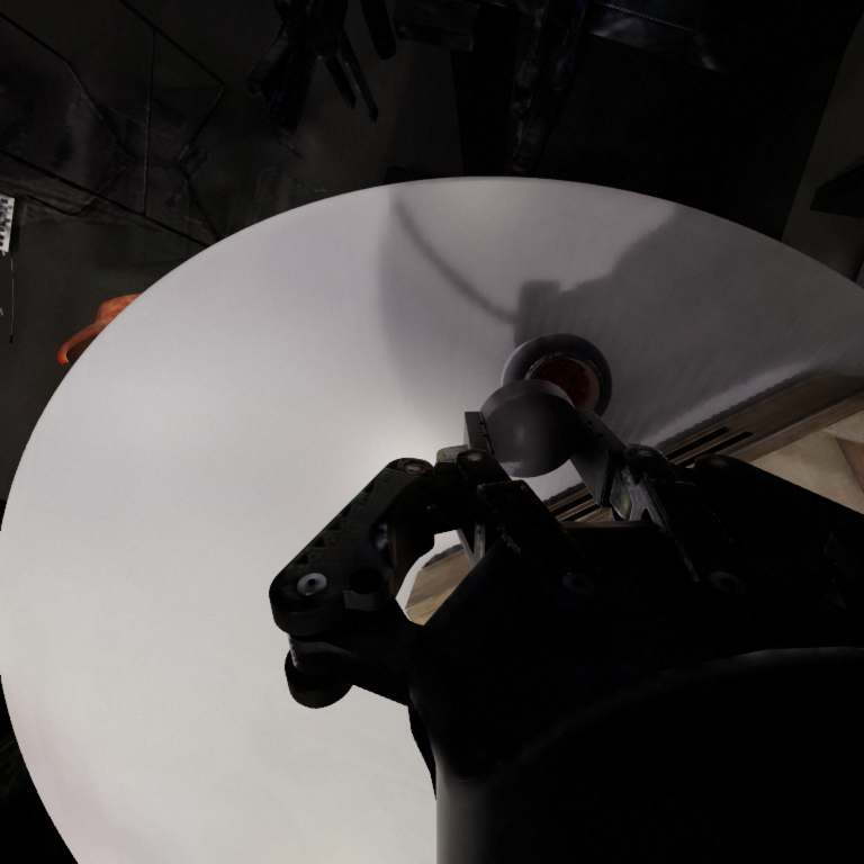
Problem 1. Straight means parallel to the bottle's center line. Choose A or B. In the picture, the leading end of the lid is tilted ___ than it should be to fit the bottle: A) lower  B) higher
B
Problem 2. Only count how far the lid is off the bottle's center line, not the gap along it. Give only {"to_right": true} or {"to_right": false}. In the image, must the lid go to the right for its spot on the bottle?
{"to_right": true}
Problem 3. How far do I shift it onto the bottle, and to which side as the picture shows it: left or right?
19 mm to the right
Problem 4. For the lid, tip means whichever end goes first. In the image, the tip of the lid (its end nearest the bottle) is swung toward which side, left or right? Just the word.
left
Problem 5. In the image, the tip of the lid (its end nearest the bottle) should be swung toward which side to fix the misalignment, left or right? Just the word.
right
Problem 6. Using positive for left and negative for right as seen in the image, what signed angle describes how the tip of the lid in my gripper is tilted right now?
8°
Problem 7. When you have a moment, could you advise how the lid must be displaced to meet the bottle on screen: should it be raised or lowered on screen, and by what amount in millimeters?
Raised, 10 mm
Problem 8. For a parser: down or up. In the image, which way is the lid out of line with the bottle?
down
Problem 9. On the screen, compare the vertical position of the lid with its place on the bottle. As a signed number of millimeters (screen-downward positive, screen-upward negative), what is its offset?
+10 mm
